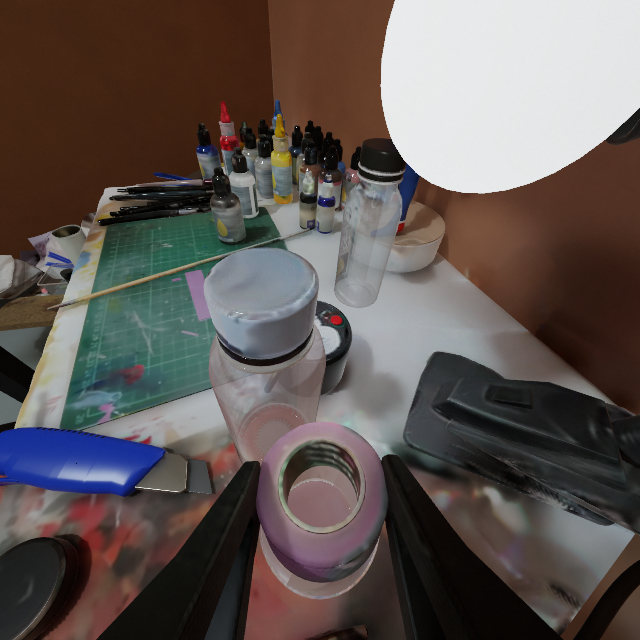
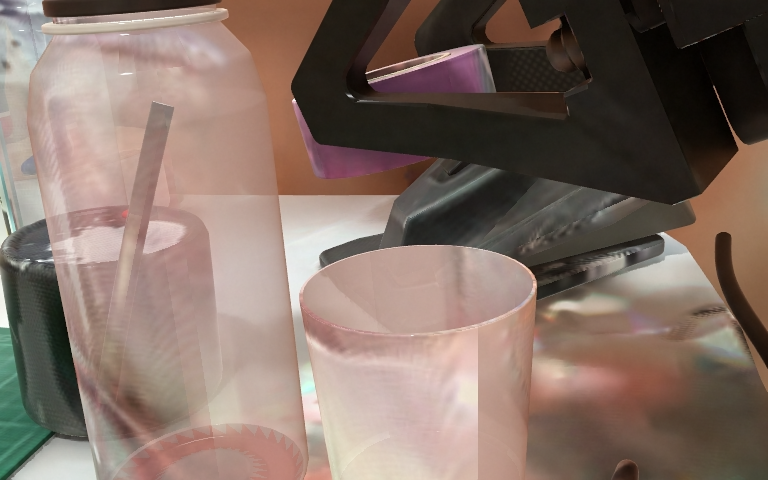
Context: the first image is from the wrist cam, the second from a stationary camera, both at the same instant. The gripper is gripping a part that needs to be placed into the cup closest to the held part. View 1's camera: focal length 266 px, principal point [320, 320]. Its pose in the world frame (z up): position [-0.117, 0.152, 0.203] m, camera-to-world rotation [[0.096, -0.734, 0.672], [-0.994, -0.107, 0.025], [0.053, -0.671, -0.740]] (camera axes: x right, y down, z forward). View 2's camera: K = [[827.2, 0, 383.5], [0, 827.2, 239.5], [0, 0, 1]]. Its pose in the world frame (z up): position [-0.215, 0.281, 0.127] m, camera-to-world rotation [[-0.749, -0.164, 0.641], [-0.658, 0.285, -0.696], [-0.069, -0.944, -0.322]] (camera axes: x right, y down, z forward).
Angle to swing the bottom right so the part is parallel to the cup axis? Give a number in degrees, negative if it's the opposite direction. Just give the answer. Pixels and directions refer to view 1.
-4
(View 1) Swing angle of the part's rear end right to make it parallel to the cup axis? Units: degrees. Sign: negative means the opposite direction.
4
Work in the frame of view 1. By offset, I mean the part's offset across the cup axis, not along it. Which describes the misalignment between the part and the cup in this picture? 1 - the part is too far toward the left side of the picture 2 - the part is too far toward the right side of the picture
1
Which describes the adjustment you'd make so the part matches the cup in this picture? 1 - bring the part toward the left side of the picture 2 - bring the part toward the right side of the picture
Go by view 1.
2
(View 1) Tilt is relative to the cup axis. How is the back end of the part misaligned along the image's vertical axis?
Tilted up
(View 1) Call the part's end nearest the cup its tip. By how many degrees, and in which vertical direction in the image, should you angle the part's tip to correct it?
12° up
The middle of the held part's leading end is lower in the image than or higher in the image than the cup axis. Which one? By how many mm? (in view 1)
1 mm lower
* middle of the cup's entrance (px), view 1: [320, 512]
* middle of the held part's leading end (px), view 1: [322, 501]
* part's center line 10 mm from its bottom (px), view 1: [322, 489]
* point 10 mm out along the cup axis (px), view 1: [321, 508]
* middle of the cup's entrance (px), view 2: [417, 284]
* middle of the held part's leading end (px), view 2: [408, 147]
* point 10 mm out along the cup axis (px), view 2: [414, 243]
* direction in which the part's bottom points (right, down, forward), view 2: [0.28, 0.93, 0.25]
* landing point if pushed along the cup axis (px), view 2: [416, 285]
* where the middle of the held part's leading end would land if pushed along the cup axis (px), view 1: [318, 513]
